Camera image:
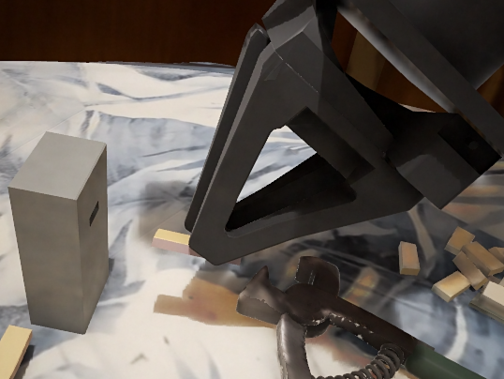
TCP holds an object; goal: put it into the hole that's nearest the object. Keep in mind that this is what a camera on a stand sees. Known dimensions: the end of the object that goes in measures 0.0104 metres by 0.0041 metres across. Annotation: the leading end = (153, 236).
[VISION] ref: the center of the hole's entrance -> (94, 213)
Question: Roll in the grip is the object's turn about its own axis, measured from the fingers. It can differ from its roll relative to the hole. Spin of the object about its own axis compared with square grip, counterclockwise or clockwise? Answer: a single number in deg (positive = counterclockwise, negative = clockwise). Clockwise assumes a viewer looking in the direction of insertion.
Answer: -9

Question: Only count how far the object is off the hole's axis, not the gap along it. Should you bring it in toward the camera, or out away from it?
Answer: In toward the camera

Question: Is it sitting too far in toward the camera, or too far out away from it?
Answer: Too far out away from it

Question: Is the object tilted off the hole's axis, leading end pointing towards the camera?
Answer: Yes

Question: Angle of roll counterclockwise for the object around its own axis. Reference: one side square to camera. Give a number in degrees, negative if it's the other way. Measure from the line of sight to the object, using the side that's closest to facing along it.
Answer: 21

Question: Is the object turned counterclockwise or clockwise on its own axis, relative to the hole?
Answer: Clockwise
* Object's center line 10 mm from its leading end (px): (179, 242)
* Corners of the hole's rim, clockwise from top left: (98, 199), (98, 208), (89, 227), (89, 218)
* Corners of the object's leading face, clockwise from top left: (155, 227), (153, 236), (151, 246), (153, 236)
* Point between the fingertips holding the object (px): (199, 245)
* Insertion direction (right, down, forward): [-0.98, -0.19, 0.03]
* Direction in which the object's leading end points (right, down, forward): [-0.97, -0.22, -0.10]
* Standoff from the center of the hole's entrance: 22.9 mm
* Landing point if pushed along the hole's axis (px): (95, 225)
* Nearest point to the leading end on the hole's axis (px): (153, 225)
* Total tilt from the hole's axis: 8 degrees
